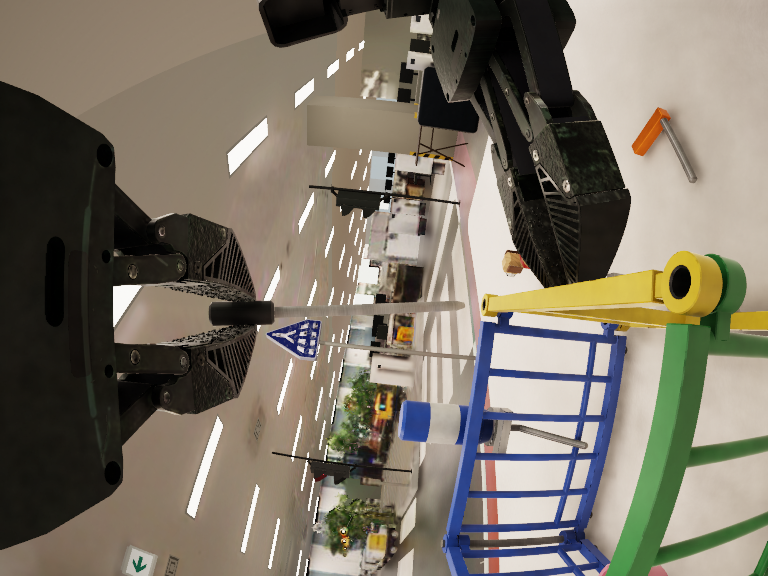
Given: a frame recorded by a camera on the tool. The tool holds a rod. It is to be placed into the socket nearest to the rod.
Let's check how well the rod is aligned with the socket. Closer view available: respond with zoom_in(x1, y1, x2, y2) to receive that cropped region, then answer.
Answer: zoom_in(400, 260, 500, 360)
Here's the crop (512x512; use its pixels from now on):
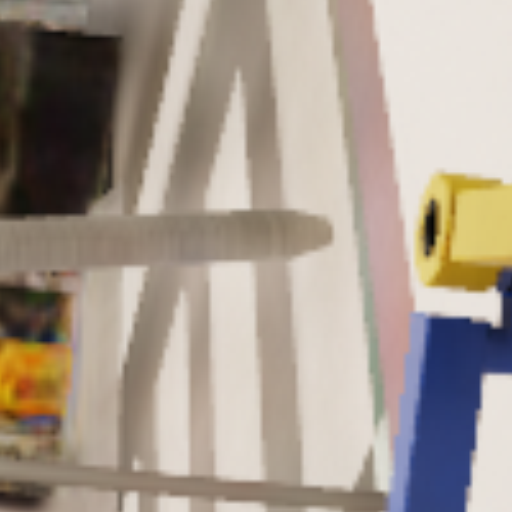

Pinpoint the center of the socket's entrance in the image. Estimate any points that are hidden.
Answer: [430, 228]

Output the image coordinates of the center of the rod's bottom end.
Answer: [327, 232]

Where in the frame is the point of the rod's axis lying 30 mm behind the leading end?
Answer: [87, 242]

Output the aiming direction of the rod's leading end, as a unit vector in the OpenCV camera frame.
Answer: [0.97, -0.02, 0.26]

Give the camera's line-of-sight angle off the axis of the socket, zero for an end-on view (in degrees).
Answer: 75 deg

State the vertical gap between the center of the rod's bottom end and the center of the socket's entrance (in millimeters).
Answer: 13.5 mm

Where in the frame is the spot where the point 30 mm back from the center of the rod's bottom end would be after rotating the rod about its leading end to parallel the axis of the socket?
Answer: [75, 201]

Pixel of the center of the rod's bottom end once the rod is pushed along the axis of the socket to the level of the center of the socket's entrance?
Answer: [436, 245]

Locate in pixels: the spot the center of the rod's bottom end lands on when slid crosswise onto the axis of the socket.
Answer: [322, 215]

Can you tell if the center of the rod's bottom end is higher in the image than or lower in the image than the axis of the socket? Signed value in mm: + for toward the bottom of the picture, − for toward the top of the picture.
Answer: 1.9

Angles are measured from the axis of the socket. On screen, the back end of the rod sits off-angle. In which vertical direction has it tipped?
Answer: Down

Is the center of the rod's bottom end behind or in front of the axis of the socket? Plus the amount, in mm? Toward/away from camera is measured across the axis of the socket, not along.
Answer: Unclear from this view: probably between 8.0 mm in front and 3.0 mm behind. I'd look again from closer, or from another side.

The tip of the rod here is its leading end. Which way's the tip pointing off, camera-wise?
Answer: Away from the camera.

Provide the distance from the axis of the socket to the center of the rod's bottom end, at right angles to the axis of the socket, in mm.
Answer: 4.2 mm
